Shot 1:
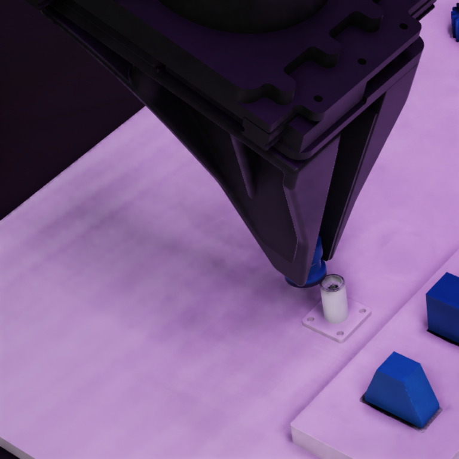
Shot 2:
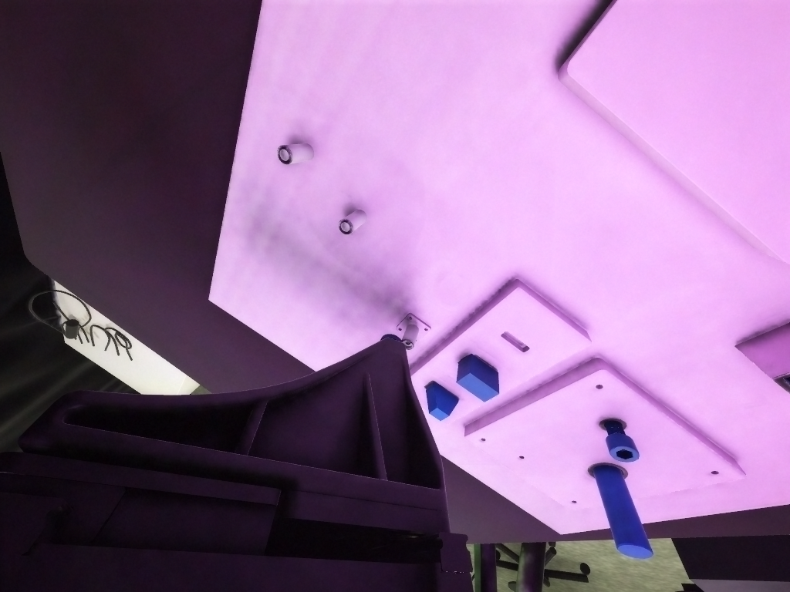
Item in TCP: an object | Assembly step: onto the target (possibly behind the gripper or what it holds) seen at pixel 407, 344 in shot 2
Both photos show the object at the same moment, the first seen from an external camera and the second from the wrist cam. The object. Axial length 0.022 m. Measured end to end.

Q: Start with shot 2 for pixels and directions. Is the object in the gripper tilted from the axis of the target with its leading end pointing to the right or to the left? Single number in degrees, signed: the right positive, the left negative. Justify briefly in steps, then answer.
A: Leading end at (392, 342)
10 mm back along its center line: (387, 354)
If it were straight, that would be at (387, 354)
The difference has a component of 0.2 px to the left
At about 1.77 px/mm, that's 0.2 / 1.77 = 0.1 mm
Its tail end leans asin(0.1 / 10) = 1° that way, so its leading end points to the right
Final answer: 1

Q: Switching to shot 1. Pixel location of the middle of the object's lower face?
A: (305, 274)

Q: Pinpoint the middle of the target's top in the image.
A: (332, 282)

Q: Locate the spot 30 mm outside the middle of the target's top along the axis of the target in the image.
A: (323, 213)

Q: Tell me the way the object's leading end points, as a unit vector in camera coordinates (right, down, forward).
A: [0.14, 0.76, 0.63]

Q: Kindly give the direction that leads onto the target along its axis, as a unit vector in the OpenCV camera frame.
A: [0.14, 0.75, 0.65]

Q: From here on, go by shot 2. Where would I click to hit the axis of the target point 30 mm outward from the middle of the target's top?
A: (392, 384)

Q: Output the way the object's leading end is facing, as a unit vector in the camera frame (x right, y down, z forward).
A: [0.28, -0.49, 0.82]

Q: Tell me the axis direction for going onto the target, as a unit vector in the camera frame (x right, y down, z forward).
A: [0.28, -0.51, 0.81]

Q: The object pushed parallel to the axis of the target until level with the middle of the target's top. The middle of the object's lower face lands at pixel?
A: (393, 340)

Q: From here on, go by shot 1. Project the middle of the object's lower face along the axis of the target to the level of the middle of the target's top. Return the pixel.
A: (306, 279)

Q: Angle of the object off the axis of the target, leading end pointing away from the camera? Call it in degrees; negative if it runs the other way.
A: -1
